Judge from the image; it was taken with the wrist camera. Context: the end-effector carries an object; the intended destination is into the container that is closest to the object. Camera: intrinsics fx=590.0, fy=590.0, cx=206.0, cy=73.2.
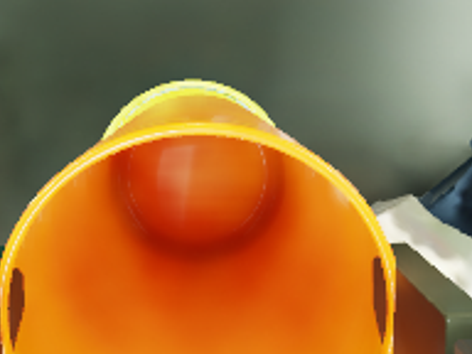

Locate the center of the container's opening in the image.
(192, 178)
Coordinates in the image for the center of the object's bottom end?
(196, 175)
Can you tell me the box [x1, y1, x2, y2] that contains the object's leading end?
[117, 98, 275, 250]
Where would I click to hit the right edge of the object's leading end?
(275, 175)
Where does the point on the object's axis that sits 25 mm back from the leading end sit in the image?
(197, 204)
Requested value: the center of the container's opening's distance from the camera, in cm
23.7 cm
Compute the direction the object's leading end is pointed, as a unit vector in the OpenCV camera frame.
[-0.02, -0.16, 0.99]
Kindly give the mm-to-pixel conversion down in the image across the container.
2.5
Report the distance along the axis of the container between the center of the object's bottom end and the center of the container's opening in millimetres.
Hard to tell from nearly end-on: about 30 to 55 mm. A look from the side would settle it.
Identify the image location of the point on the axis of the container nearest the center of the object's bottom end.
(193, 198)
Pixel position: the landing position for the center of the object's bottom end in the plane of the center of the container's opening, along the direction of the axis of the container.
(194, 160)
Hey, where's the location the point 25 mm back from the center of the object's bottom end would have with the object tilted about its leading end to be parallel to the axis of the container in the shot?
(198, 189)
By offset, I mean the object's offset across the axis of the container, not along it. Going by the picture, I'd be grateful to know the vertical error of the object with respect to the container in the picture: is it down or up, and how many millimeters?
Up, 7 mm
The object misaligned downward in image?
No
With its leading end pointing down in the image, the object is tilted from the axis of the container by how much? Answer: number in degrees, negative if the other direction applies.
-10
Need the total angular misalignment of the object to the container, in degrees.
10
